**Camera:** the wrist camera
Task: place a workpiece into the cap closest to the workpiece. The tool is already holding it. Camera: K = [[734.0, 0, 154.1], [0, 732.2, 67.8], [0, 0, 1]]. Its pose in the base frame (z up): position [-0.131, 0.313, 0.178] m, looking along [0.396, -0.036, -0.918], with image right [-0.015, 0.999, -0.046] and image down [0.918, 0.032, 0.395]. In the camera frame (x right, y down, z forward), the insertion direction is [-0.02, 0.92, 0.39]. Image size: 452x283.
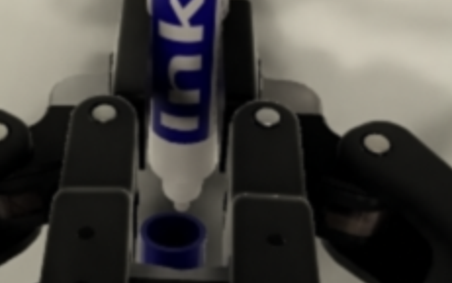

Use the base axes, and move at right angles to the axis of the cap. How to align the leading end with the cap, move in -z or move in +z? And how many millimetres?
3 mm +z
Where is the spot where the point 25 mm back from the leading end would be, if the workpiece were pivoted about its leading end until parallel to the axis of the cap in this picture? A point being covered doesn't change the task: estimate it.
(184, 125)
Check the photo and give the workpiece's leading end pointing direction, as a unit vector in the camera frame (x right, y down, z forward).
[0.00, 0.78, 0.63]
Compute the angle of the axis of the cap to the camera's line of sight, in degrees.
54
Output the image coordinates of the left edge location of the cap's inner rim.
(146, 230)
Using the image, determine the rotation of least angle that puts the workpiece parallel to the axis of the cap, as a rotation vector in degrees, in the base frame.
[0, -16, 0]
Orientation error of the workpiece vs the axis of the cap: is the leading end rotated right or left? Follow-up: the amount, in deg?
0°
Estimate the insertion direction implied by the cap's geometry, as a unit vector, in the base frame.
[1.00, 0.00, 0.00]
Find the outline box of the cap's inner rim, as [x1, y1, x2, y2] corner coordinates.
[146, 215, 200, 247]
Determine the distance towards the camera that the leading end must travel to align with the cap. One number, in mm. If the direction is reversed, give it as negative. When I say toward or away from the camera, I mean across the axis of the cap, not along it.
3
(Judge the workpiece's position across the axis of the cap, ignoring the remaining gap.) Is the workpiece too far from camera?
Yes
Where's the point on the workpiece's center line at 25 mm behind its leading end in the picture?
(183, 141)
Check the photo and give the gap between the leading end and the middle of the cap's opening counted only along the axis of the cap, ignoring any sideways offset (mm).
7
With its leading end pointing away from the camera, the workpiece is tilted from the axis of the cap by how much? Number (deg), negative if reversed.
16
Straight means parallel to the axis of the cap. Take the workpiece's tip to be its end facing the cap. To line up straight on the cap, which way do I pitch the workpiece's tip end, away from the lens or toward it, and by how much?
Toward the lens, 16°
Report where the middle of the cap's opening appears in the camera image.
(173, 231)
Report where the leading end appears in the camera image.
(181, 206)
